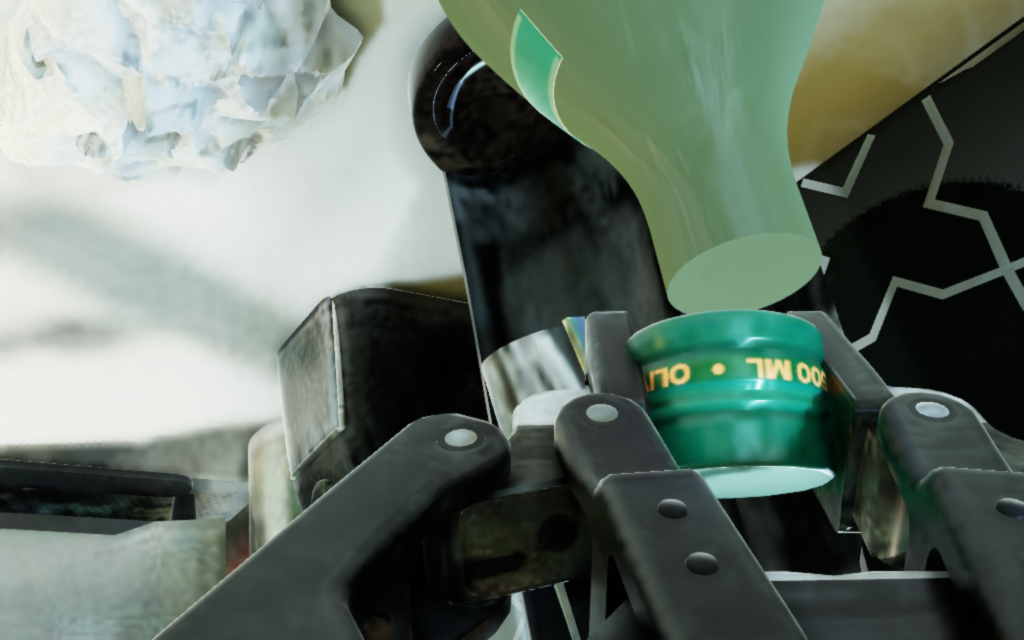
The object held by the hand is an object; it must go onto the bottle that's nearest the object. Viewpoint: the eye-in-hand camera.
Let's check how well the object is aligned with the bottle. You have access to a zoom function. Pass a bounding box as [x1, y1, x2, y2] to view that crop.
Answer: [440, 170, 850, 580]
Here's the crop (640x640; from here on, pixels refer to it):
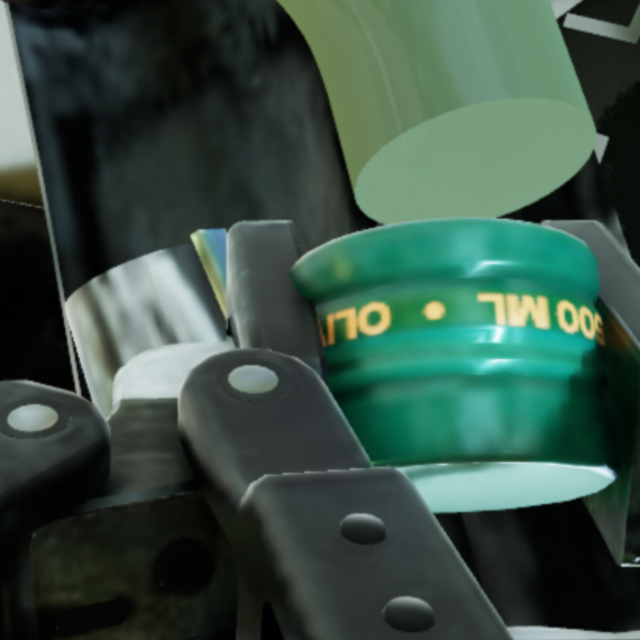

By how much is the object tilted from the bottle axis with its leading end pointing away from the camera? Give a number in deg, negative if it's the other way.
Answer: -7

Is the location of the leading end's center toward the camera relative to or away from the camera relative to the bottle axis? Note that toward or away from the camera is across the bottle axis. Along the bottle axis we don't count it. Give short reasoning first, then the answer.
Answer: Leading end at (437, 264), bottle at (474, 168)
Gap along the axis ≈ 8.9 mm
Pushed straight on, it lands at (416, 191)
Its miss has a component of 5.7 px away from the camera
Scale that way ≈ 4.5 px/mm
Offset = 5.7 / 4.5 = 1.3 mm
Final answer: Away

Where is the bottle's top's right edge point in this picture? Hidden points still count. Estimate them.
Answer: (597, 131)

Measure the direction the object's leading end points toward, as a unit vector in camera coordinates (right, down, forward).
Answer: [-0.01, -0.94, 0.33]
